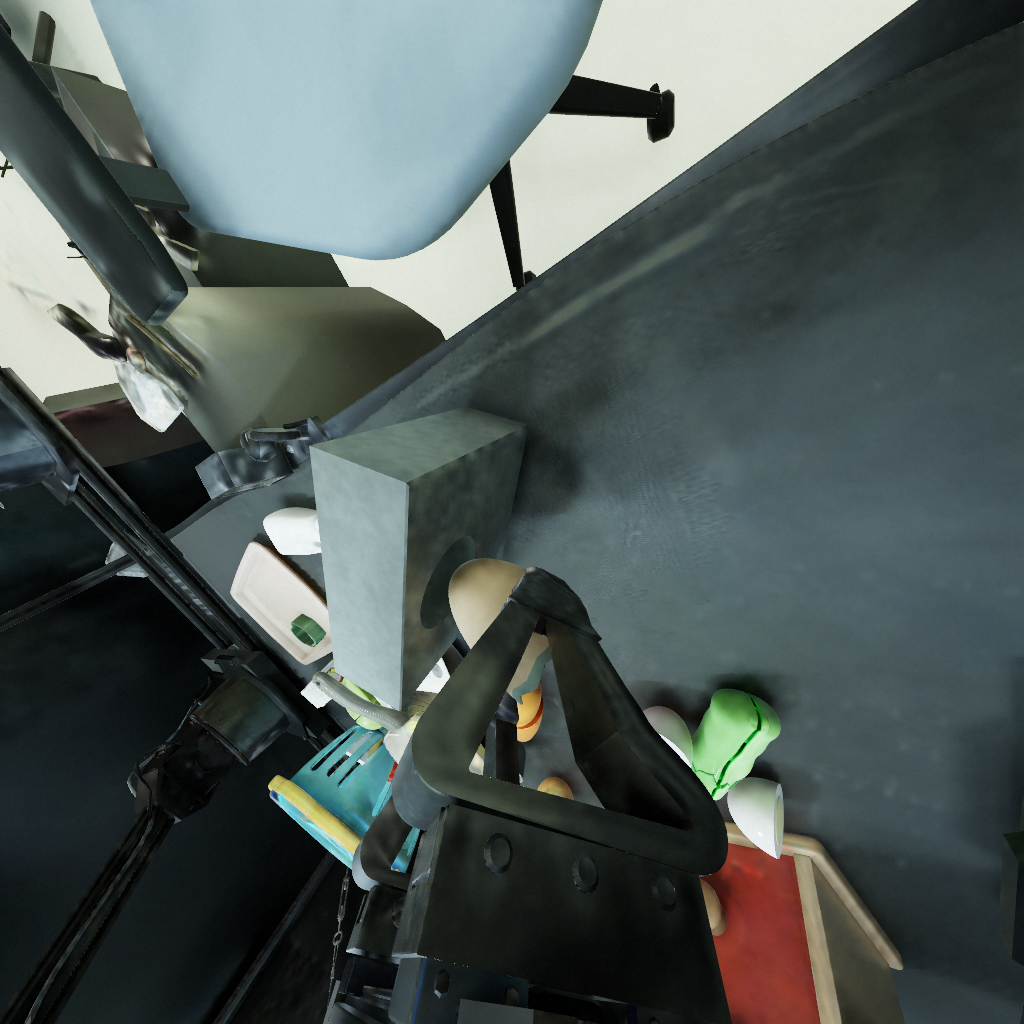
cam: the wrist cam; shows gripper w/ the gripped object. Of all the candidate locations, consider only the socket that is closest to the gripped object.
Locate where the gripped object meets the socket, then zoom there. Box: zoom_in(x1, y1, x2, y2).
zoom_in(370, 480, 590, 700)
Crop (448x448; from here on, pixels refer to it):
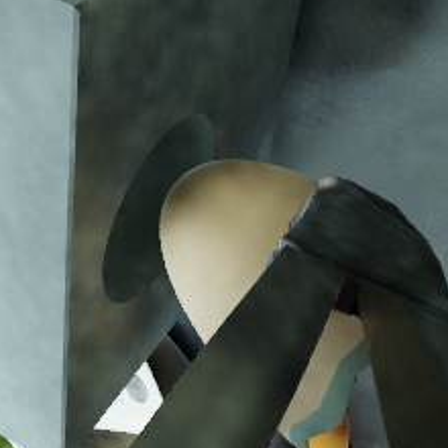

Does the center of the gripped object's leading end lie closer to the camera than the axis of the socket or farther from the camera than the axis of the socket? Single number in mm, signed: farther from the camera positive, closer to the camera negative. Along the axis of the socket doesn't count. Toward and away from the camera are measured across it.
-4.9

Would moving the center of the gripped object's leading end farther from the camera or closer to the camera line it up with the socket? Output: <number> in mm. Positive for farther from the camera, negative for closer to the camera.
+4.9

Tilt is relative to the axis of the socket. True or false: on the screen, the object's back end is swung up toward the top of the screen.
False

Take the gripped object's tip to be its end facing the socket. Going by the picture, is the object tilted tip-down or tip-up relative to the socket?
tip-up
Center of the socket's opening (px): [164, 207]
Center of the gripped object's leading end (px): [177, 184]
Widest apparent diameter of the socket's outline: 207 px
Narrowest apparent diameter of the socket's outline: 72 px
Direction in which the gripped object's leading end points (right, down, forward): [-0.77, -0.57, 0.28]
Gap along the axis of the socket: 2.3 mm
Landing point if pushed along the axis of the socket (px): [167, 180]
